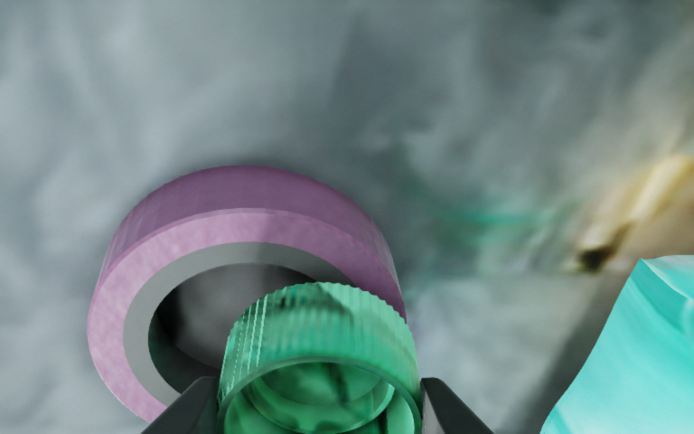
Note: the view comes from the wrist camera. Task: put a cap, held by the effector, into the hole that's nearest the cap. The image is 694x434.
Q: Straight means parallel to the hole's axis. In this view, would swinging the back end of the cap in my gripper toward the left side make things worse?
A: Yes
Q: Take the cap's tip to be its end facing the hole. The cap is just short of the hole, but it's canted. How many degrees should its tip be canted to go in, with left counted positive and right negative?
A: +5°
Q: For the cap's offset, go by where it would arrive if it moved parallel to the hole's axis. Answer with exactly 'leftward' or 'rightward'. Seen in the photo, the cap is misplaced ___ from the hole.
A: rightward
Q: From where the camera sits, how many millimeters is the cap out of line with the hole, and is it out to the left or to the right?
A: 12 mm, to the right
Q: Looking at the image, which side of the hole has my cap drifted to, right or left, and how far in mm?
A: Right, 12 mm
